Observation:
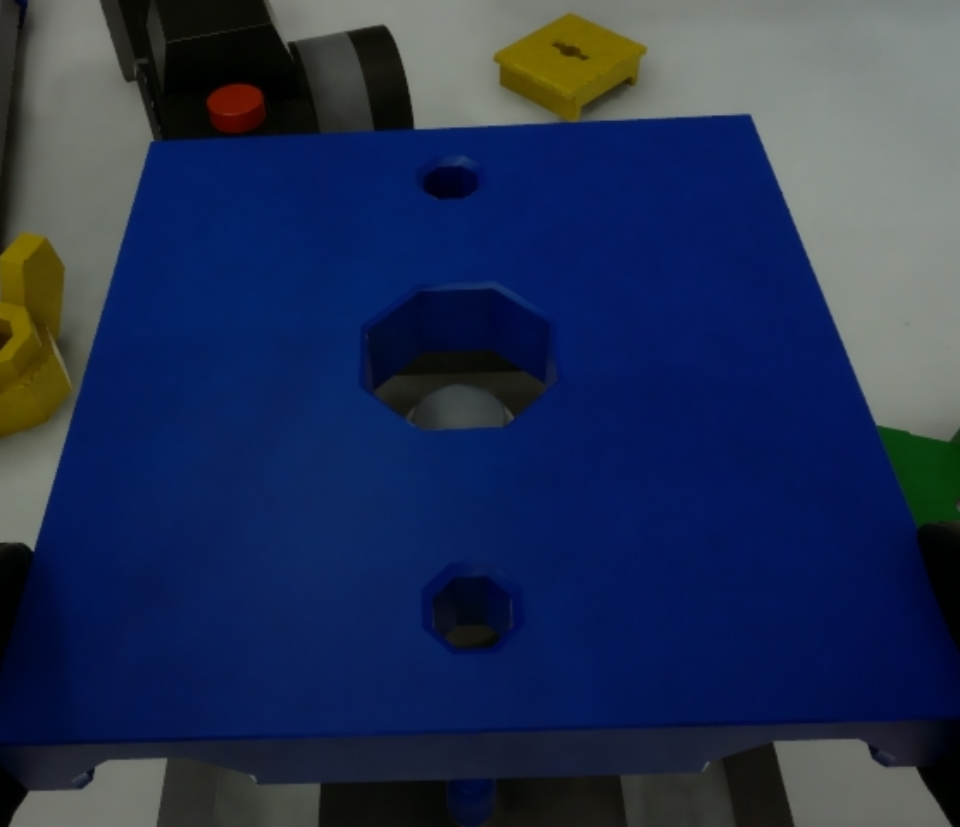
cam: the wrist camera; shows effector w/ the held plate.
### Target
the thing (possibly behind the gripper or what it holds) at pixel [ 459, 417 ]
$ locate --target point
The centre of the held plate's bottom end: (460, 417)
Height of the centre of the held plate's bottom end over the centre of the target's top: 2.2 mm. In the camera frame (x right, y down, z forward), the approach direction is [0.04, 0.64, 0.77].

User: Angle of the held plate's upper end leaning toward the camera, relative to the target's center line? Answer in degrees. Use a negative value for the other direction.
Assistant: 1
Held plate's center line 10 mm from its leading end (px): (459, 364)
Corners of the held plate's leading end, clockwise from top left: (170, 207), (733, 182), (941, 767), (27, 792)
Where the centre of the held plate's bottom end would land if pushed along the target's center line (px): (461, 428)
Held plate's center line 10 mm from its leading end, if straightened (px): (460, 363)
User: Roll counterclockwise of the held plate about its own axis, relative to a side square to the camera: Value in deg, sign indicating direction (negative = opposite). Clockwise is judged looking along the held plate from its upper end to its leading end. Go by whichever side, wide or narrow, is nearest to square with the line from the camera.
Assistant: 1
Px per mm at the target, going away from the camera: 5.9
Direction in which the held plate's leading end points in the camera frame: [0.04, 0.63, 0.77]
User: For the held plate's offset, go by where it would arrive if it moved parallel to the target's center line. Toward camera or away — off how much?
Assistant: 1.9 mm toward the camera.
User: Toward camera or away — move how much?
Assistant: 1.9 mm away from the camera.
